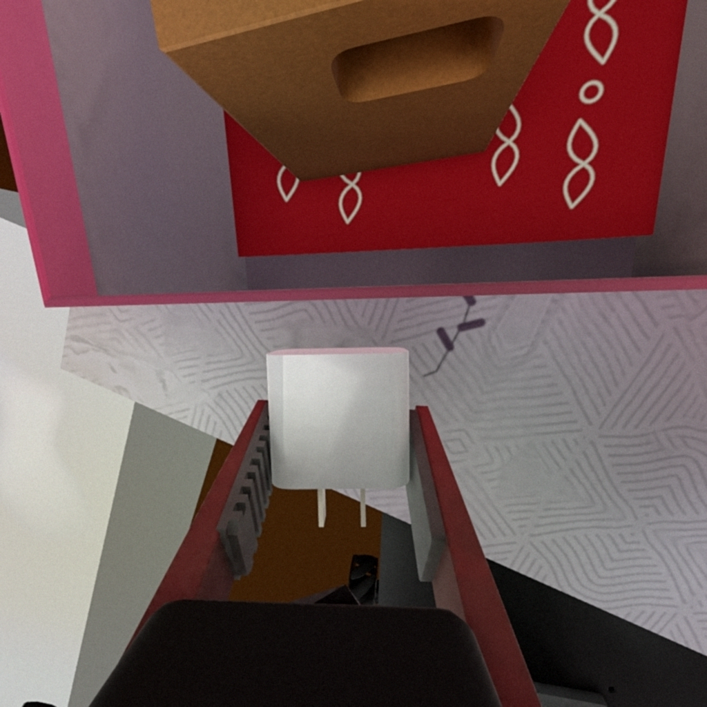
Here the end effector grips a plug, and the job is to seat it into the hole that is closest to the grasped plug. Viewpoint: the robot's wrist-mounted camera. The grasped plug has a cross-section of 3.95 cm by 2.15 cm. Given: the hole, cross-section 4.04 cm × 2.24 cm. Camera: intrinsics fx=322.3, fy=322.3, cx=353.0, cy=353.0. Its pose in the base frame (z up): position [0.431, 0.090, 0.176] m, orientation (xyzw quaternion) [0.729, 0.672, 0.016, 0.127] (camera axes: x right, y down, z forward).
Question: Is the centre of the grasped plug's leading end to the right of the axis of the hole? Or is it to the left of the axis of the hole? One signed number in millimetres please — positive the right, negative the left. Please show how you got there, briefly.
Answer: Leading end at (338, 350), hole at (413, 66)
Gap along the axis ≈ 71.0 mm
Pushed straight in, it lands at (309, 72)
Its miss has a component of 104.7 px to the left
Scale that way ≈ 4.0 px/mm
Offset = 104.7 / 4.0 = 26.2 mm
=> -26.2
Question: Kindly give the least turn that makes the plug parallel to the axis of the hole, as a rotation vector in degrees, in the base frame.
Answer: [0, 7, 3]
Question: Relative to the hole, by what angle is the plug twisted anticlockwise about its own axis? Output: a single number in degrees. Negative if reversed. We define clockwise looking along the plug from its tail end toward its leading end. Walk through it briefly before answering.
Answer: Across its leading end, its midline runs from (271, 352) to (406, 349)
Matched to the hole, that would run from (275, 351) to (407, 350)
So it's rolled about 9° clockwise
=> -9
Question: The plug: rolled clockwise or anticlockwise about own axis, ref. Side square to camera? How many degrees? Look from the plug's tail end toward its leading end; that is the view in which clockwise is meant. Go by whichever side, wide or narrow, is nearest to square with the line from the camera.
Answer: 4 deg anticlockwise
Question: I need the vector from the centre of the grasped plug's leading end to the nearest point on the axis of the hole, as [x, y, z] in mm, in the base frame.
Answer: [0.0, 25.8, -5.7]
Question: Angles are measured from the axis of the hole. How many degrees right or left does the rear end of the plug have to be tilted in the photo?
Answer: 4° right.
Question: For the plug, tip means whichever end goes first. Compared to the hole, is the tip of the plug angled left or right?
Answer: Right.
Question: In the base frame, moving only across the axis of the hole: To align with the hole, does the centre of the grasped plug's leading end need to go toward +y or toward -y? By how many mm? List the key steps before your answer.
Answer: Move to the right ≈ 26.2 mm, along [0.00, 1.00, -0.07]
Move away from the viewer ≈ 3.8 mm, along [0.00, -0.07, -1.00]
y: 26.2 × 1.0 + 3.8 × -0.07 = 25.9 mm
=> 25.9 mm +y
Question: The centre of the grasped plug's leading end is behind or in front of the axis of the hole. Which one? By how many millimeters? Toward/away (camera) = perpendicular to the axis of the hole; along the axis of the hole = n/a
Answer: 3.8 mm in front
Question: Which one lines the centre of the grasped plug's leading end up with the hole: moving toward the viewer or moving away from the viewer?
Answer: Away
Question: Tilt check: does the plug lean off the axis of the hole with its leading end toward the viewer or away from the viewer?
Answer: Away
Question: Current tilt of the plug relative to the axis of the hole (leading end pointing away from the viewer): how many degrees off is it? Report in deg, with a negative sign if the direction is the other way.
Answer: +6
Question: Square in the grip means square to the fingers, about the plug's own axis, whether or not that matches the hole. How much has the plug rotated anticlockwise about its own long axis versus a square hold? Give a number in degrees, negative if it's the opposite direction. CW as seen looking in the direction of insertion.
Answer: +1
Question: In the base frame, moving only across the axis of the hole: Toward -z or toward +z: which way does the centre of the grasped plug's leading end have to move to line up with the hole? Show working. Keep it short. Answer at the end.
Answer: Move to the right ≈ 26.2 mm, along [0.00, 1.00, -0.07]
Move away from the viewer ≈ 3.8 mm, along [0.00, -0.07, -1.00]
z: 26.2 × -0.07 + 3.8 × -1.0 = -5.6 mm
=> -z
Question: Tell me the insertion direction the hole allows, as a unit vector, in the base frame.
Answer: [-1.00, 0.00, 0.00]
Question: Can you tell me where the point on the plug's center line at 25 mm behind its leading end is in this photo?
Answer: (340, 433)
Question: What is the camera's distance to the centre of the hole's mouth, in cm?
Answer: 11.1 cm
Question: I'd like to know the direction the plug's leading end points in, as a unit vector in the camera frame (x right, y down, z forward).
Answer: [-0.02, -1.00, -0.09]
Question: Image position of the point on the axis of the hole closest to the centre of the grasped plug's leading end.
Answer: (427, 341)
